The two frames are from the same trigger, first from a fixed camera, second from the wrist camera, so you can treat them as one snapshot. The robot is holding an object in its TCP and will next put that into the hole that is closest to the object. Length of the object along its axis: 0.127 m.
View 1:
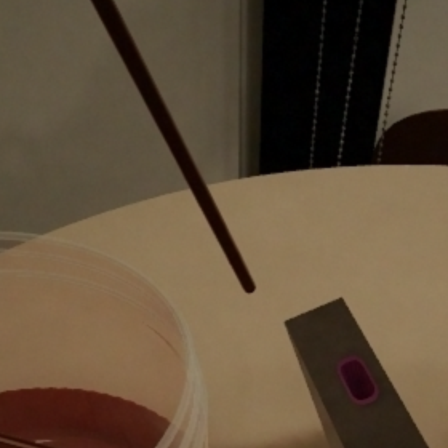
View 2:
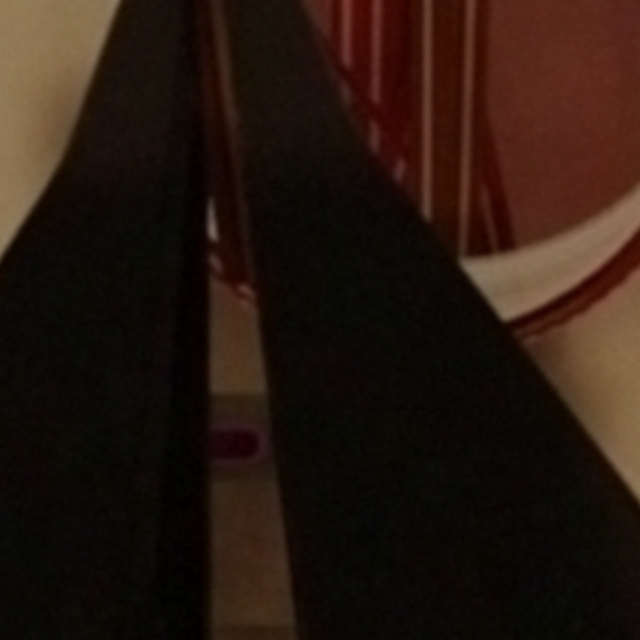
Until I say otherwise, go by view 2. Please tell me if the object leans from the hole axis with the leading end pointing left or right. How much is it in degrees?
Left, 2°
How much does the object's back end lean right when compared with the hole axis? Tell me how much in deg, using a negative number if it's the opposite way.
+2
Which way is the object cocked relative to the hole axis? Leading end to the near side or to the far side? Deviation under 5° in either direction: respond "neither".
neither
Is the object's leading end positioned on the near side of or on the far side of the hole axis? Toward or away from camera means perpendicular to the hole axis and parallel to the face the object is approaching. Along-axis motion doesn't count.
Far side
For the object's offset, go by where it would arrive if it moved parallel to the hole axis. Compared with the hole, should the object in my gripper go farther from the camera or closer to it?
It should go closer to the camera.
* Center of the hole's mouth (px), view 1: (357, 379)
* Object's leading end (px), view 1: (245, 278)
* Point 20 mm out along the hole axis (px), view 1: (331, 282)
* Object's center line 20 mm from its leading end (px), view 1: (175, 141)
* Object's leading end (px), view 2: (250, 278)
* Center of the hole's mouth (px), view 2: (224, 444)
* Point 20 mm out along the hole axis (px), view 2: (205, 371)
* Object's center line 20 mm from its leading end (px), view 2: (236, 173)
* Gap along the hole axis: 22 mm
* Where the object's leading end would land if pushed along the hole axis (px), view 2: (267, 364)
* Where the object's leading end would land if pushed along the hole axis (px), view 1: (287, 382)
